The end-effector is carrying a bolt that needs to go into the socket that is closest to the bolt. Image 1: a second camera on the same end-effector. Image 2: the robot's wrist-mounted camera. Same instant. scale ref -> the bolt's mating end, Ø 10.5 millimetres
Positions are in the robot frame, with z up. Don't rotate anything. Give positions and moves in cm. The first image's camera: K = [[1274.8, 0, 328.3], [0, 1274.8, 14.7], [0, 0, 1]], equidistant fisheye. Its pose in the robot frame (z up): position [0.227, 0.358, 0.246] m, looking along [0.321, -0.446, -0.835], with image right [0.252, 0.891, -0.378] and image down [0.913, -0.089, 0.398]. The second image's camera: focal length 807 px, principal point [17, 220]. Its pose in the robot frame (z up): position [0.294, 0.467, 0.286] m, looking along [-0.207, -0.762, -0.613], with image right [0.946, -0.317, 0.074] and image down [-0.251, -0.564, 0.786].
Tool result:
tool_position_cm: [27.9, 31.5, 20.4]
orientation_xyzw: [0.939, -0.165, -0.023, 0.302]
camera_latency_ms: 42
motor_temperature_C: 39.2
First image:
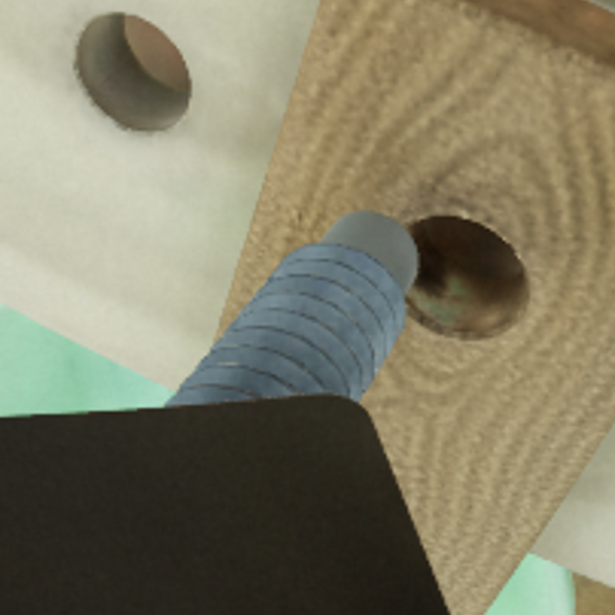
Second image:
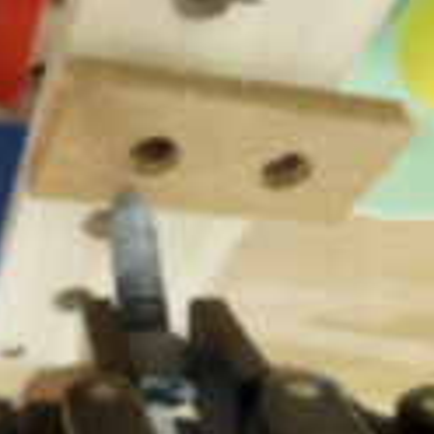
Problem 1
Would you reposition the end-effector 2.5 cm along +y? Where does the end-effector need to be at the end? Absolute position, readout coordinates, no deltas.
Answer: [27.9, 34.0, 20.4]
